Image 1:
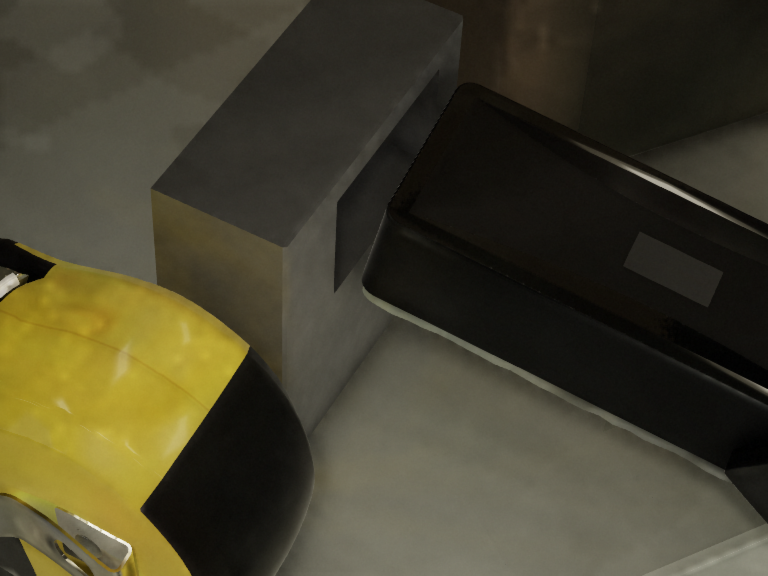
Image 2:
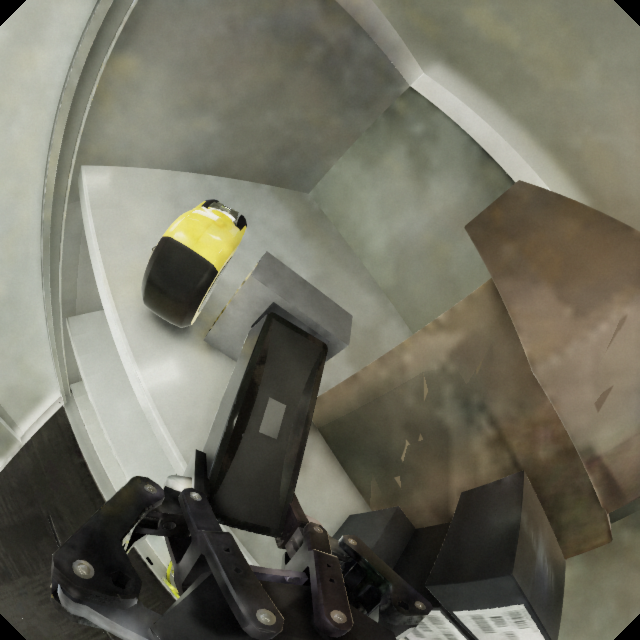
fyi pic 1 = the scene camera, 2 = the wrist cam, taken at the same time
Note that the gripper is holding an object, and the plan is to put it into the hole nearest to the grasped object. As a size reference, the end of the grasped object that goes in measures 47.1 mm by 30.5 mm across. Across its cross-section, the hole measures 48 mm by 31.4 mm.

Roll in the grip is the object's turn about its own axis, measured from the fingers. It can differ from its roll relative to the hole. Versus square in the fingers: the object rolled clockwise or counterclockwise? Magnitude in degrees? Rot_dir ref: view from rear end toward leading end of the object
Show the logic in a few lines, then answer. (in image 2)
Across its leading end, its midline runs from x=260, y=319 to x=314, y=351
Square in the fingers, that would run from x=259, y=320 to x=315, y=351
So it's rolled about 1° clockwise
So: Clockwise, 1°
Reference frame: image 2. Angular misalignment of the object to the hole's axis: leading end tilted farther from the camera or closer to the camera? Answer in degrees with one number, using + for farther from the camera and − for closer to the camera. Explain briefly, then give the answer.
If it were straight, the object would be seen about 45° from end-on
It's seen about 57° from end-on
Its rear end leans 57 - 45 = 12° farther from the camera, so its leading end points closer to the camera
So: -12
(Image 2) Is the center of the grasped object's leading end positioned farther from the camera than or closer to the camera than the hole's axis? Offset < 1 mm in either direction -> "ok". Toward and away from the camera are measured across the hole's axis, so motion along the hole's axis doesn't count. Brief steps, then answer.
Image 2: leading end at x=288, y=336, hole at x=289, y=334
Image 1: leading end at x=407, y=184, hole at x=386, y=181
Let g be the gap along the axis, d the offset away from image 2's camera, and s the offset to the right in image 2
s ≈ -0.1 mm
In image 2 it looks 1.5 mm out along the axis: 0.7 g + 0.71 d = 1.5
In image 1 it looks 4.6 mm out along the axis: 0.96 g + 0.28 d + 0.09 s = 4.6
Solving: g = 5.9 mm, d = -3.7 mm
So: Closer
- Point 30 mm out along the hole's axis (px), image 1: x=504, y=231
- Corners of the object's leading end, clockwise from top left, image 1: x=460, y=78, x=430, y=159, x=353, y=291, x=381, y=212
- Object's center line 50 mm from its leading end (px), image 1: x=607, y=283
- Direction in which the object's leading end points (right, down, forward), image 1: [-0.89, -0.44, 0.08]
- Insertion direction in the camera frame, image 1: [-0.88, -0.39, 0.28]
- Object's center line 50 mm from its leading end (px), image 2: x=266, y=404
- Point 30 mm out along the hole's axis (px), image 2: x=278, y=366
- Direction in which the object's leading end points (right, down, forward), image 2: [0.20, -0.76, 0.61]
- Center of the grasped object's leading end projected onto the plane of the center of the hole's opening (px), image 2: x=290, y=330
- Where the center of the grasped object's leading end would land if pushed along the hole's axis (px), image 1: x=384, y=174
